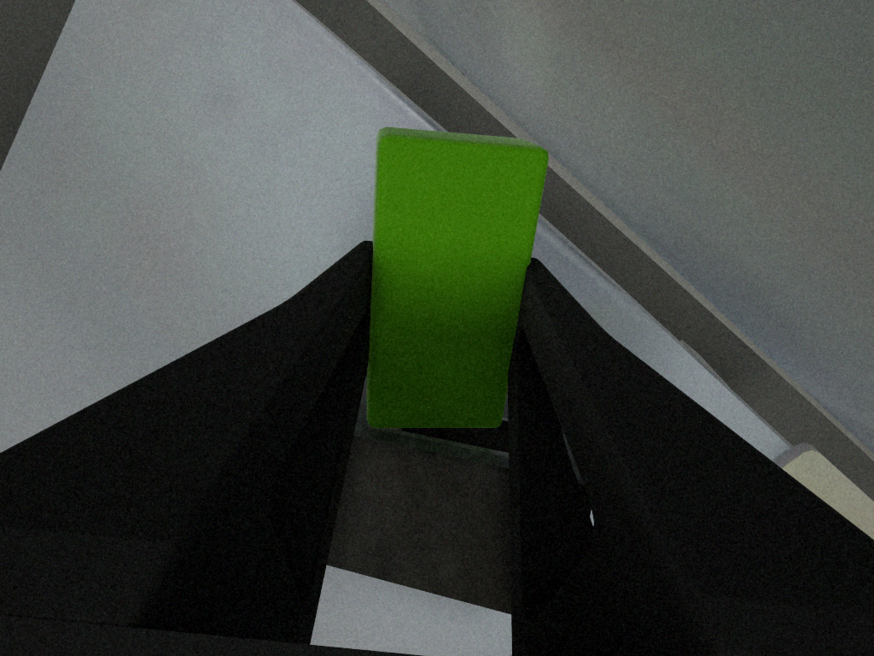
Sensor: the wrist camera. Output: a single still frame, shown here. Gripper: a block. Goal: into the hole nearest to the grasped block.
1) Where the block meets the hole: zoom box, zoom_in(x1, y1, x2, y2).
zoom_in(190, 20, 730, 560)
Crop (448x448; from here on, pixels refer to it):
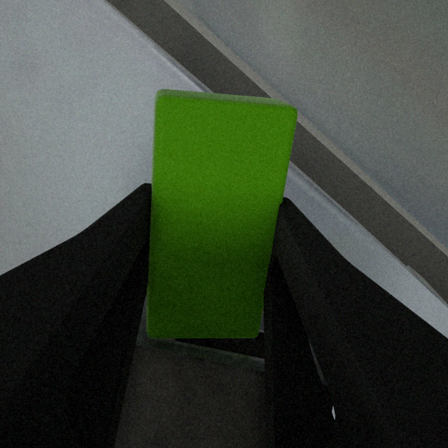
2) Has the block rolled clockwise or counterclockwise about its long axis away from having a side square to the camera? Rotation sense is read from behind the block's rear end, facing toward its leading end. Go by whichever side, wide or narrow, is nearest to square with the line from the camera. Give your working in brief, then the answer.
Across its leading end, its midline runs from (146, 323) to (252, 324)
Square to the camera, that would run from (147, 318) to (254, 329)
So it's rolled about 10° counterclockwise
So: counterclockwise
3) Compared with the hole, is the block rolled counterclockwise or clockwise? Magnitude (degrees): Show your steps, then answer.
Across its leading end, its midline runs from (146, 323) to (252, 324)
Matched to the hole, that would run from (150, 312) to (253, 336)
So it's rolled about 22° counterclockwise
So: 22° counterclockwise
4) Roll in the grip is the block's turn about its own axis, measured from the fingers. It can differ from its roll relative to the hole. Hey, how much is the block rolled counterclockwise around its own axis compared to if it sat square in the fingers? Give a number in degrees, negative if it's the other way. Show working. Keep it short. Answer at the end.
Across its leading end, its midline runs from (146, 323) to (252, 324)
Square in the fingers, that would run from (147, 318) to (254, 329)
So it's rolled about 9° counterclockwise
So: 9
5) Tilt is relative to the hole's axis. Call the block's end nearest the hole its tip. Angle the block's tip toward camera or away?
toward
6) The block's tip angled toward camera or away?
away
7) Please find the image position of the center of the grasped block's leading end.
(200, 324)
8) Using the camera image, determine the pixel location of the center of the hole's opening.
(220, 336)
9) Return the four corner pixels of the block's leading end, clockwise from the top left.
(146, 308), (247, 309), (259, 340), (146, 341)
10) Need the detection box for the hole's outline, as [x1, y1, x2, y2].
[158, 315, 278, 360]
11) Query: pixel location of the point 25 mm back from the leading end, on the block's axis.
(209, 239)
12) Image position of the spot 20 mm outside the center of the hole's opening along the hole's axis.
(229, 265)
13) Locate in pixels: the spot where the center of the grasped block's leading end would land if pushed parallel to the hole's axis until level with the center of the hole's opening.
(199, 333)
